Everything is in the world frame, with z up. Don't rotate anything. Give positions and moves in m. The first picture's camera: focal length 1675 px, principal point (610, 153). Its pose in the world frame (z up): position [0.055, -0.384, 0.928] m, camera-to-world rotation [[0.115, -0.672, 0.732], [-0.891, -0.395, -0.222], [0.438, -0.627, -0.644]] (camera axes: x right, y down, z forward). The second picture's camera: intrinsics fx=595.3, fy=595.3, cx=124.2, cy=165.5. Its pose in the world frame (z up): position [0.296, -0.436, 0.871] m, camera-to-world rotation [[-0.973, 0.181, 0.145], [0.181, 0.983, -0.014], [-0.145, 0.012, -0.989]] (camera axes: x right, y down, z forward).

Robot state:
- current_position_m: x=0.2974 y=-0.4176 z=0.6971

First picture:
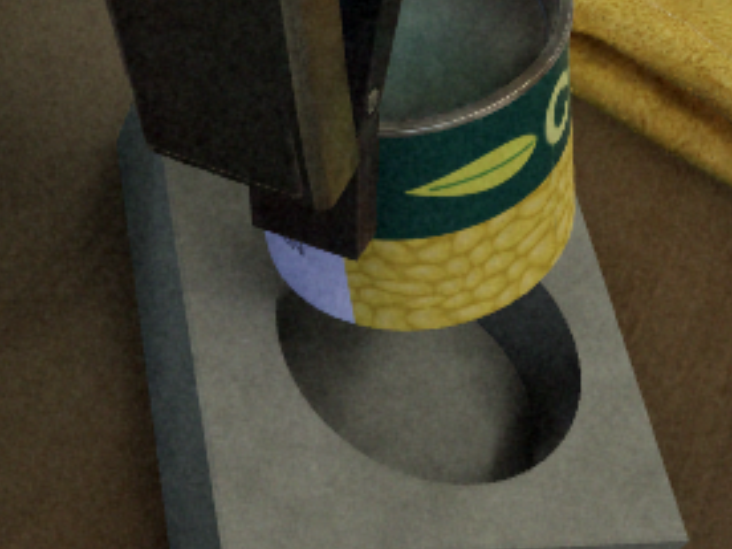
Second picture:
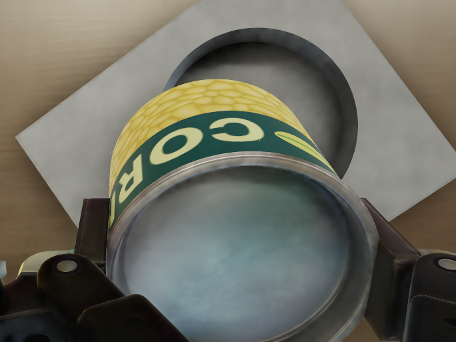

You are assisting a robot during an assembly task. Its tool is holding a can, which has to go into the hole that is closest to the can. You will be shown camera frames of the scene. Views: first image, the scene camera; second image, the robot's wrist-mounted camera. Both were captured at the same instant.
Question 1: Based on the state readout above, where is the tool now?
x=0.2974 y=-0.4176 z=0.6971
